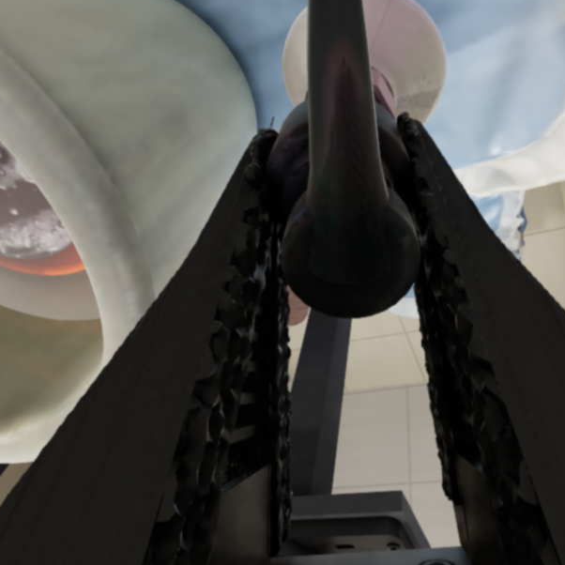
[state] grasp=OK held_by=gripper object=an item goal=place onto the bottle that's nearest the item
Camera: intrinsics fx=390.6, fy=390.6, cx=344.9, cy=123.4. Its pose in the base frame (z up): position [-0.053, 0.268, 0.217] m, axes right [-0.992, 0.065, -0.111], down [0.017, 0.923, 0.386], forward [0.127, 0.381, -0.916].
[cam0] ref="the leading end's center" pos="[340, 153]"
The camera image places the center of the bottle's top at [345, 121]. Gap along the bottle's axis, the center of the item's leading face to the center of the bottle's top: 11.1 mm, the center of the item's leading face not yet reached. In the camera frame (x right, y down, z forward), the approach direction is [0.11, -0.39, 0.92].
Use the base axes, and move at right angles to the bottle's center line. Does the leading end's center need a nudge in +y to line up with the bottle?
No

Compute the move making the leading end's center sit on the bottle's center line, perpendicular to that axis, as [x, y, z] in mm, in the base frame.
[-0.3, -3.7, 0.0]

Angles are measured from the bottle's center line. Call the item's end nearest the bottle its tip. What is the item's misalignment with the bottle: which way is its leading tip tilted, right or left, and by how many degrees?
Left, 5 degrees

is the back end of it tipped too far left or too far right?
right

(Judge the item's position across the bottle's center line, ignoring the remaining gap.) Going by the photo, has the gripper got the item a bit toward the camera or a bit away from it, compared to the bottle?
A bit away from the camera, 3.6 mm.

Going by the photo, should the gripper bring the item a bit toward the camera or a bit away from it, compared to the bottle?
A bit toward the camera, 3.6 mm.

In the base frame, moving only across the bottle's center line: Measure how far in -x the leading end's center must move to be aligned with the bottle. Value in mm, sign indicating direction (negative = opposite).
+0.3

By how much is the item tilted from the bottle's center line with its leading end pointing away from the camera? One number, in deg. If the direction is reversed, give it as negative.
+6

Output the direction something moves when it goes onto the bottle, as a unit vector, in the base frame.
[0.00, 0.00, -1.00]

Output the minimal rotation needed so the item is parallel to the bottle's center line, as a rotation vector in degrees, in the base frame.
[-4, 7, 0]
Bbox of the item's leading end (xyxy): [276, 90, 403, 210]
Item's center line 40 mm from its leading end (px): [338, 262]
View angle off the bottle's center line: 23°
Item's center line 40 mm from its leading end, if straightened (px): [306, 279]
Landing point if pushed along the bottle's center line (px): [345, 134]
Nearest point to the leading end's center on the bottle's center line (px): [340, 139]
